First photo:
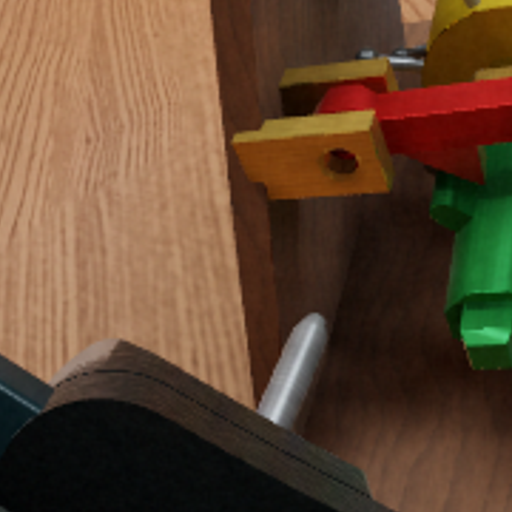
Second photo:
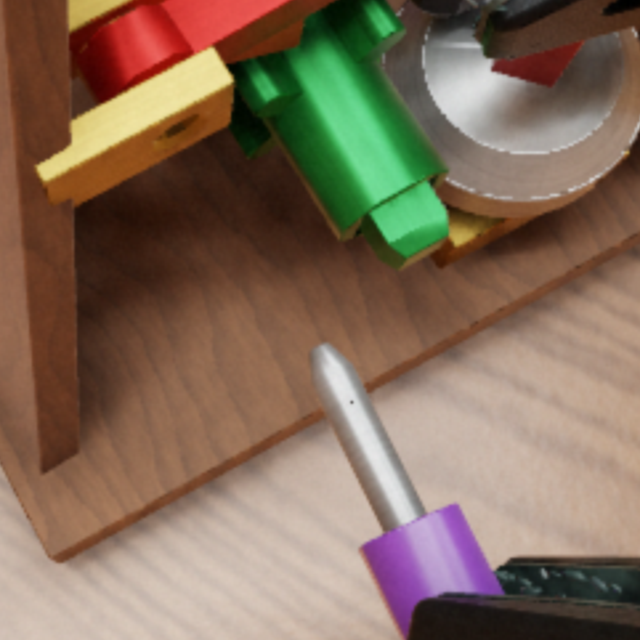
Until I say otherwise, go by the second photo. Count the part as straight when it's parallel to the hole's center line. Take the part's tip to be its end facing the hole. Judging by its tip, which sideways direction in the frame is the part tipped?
Right
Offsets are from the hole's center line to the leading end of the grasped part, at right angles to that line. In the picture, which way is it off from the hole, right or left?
right
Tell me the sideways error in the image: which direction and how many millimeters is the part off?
Right, 0.7 mm
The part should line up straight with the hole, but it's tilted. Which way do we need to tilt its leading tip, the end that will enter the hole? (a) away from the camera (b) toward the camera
b
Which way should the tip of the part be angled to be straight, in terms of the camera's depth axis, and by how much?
Toward the camera, 3°
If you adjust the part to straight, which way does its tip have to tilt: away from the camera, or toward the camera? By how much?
Toward the camera, 3 degrees
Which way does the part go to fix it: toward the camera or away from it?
Toward the camera, 4.7 mm.
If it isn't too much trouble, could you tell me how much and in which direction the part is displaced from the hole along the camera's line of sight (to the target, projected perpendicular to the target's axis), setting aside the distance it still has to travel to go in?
4.7 mm away from the camera
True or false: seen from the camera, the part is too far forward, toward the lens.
False
